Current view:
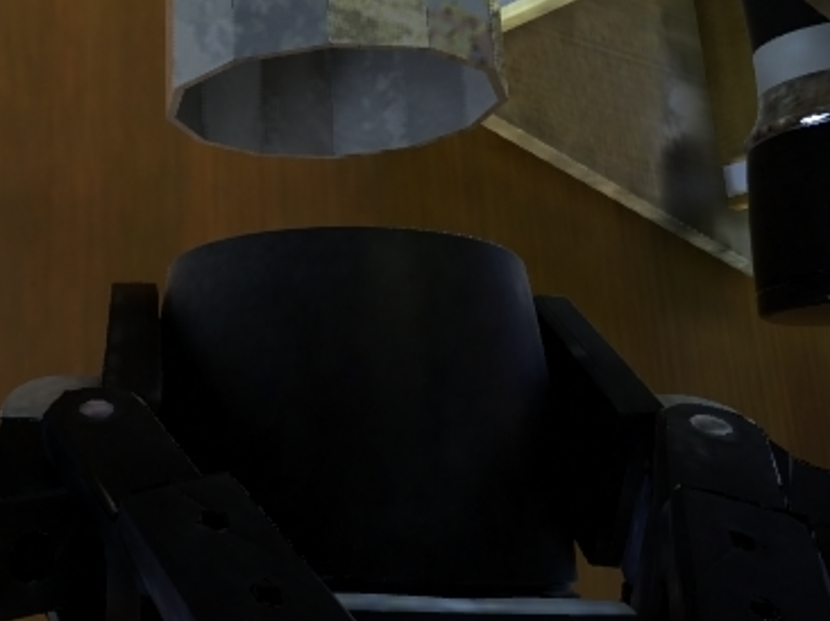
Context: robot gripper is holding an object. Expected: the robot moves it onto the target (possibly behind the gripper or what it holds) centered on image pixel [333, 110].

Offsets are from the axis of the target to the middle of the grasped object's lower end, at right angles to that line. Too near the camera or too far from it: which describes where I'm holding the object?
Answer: Too far from it.
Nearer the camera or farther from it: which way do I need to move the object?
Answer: Nearer the camera.
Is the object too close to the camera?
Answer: No.
